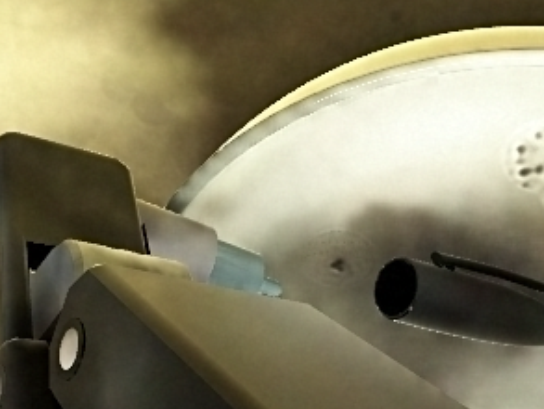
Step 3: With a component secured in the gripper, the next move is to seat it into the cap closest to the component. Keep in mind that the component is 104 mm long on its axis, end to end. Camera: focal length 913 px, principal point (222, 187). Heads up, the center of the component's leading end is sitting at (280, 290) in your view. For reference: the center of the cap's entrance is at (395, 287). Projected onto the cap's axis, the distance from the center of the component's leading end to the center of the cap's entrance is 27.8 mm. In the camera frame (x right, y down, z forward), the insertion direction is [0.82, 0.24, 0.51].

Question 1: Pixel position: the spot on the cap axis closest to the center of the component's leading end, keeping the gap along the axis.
(280, 258)
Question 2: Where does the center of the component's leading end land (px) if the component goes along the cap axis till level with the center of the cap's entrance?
(397, 317)
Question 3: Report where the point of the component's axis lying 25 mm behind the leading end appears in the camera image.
(153, 246)
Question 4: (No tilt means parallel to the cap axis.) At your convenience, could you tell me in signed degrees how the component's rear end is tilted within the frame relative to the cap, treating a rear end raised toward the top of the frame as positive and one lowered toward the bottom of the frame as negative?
+5°
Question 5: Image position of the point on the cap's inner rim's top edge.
(401, 260)
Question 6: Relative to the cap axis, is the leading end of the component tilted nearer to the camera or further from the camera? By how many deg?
nearer, 6 degrees
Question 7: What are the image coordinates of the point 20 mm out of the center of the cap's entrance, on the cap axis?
(314, 267)
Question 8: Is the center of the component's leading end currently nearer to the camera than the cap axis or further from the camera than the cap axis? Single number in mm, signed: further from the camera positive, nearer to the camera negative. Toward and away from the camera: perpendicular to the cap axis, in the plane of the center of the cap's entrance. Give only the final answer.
-2.4
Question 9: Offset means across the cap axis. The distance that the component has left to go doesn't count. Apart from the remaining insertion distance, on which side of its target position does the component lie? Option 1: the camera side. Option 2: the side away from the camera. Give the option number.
1
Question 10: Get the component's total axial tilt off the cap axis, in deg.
8 degrees
